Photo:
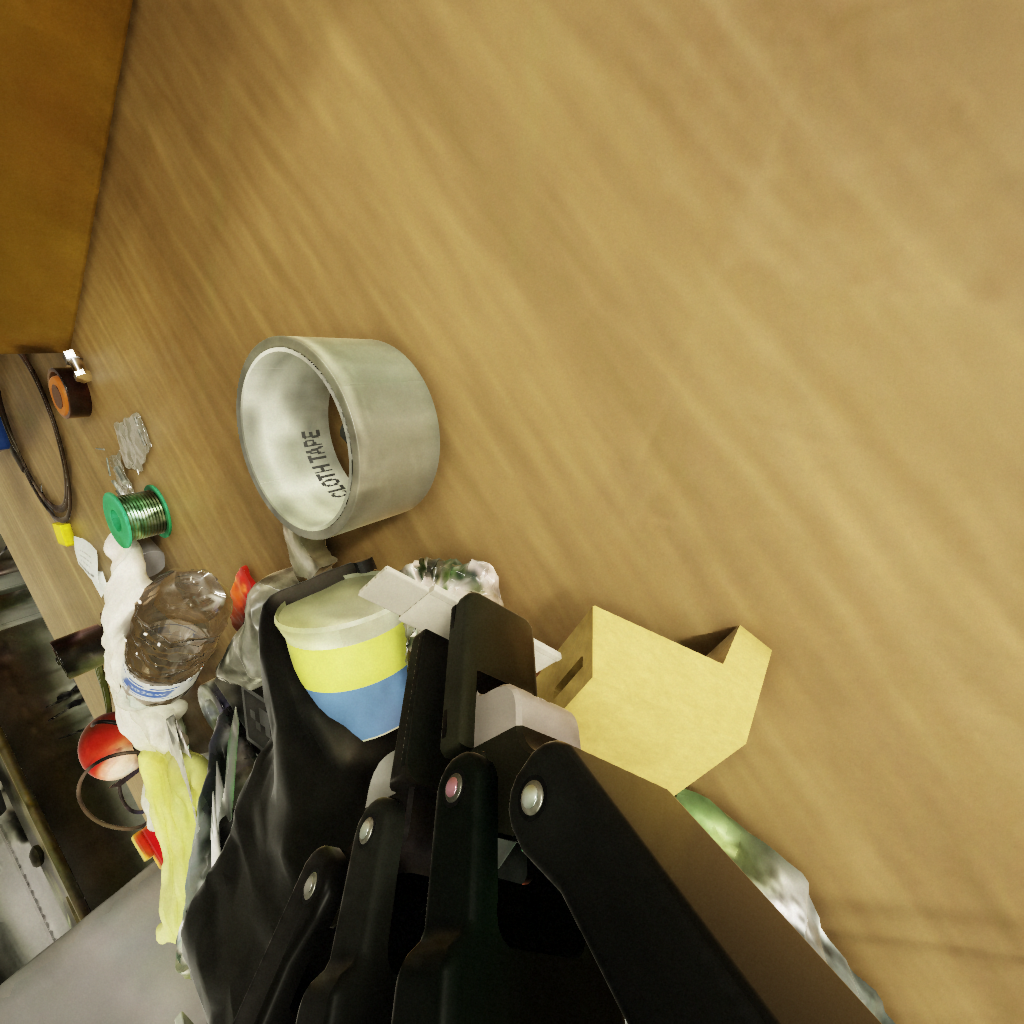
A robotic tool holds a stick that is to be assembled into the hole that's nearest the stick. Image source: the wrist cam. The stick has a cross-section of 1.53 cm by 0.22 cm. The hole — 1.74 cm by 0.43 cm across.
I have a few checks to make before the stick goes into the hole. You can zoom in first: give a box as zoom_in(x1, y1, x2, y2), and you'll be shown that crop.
zoom_in(330, 520, 650, 840)
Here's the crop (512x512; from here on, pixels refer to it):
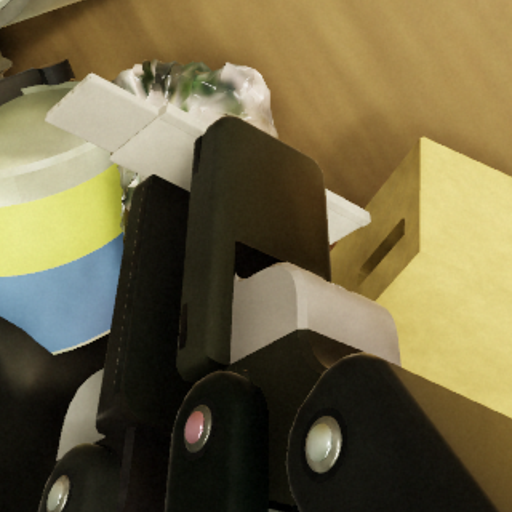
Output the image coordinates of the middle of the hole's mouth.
(380, 253)
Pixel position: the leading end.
(339, 235)
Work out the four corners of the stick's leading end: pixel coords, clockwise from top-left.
(309, 247), (370, 211), (371, 222), (309, 258)
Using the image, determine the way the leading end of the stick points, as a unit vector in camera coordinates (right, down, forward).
[0.73, 0.51, 0.46]
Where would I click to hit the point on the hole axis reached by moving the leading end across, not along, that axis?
(342, 236)
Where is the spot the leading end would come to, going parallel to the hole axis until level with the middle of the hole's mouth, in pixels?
(377, 252)
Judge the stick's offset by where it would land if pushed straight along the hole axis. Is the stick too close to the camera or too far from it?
Too far
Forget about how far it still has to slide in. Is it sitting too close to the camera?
No
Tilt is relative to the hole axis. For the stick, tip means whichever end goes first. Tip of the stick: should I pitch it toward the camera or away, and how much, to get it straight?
Toward, 22.9°
